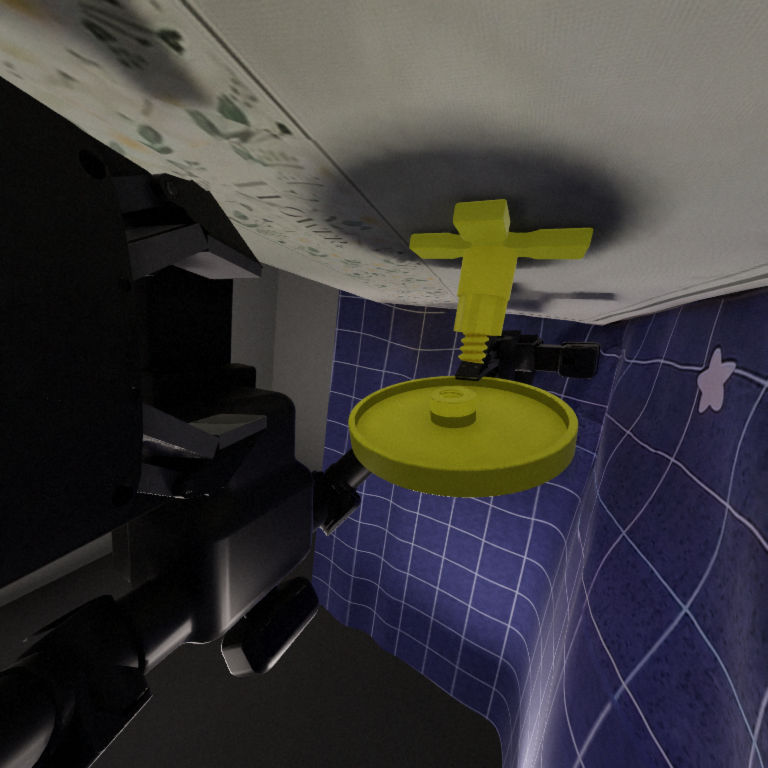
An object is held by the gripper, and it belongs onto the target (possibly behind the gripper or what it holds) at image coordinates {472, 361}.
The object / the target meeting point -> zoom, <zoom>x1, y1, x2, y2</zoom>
<zoom>410, 350, 520, 460</zoom>
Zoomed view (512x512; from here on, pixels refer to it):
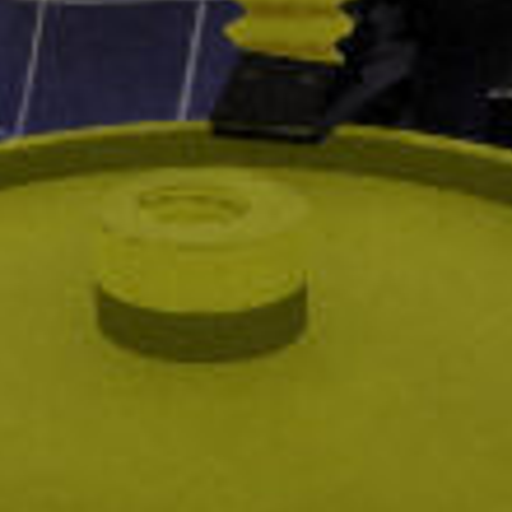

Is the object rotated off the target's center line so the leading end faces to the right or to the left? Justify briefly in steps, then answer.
Leading end at (197, 204)
30 mm back along its center line: (200, 343)
If it were straight, that would be at (171, 350)
The difference has a component of 26.7 px to the right
At about 5.13 px/mm, that's 26.7 / 5.13 = 5.2 mm
Its tail end leans asin(5.2 / 30) = 10° that way, so its leading end points to the left
Answer: left

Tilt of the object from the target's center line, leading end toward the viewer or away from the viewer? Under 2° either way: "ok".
toward

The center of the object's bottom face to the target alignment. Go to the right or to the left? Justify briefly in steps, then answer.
Leading end at (197, 204), target at (289, 53)
Gap along the axis ≈ 32.2 mm
Pushed straight on, it lands at (225, 41)
Its miss has a component of 64.9 px to the left
Scale that way ≈ 5.52 px/mm
Offset = 64.9 / 5.52 = 11.8 mm
Answer: right

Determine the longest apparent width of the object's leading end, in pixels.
217

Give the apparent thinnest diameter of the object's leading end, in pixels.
75

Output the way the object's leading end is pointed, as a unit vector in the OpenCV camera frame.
[-0.10, -0.95, -0.31]

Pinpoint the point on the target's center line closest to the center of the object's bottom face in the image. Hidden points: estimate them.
(258, 222)
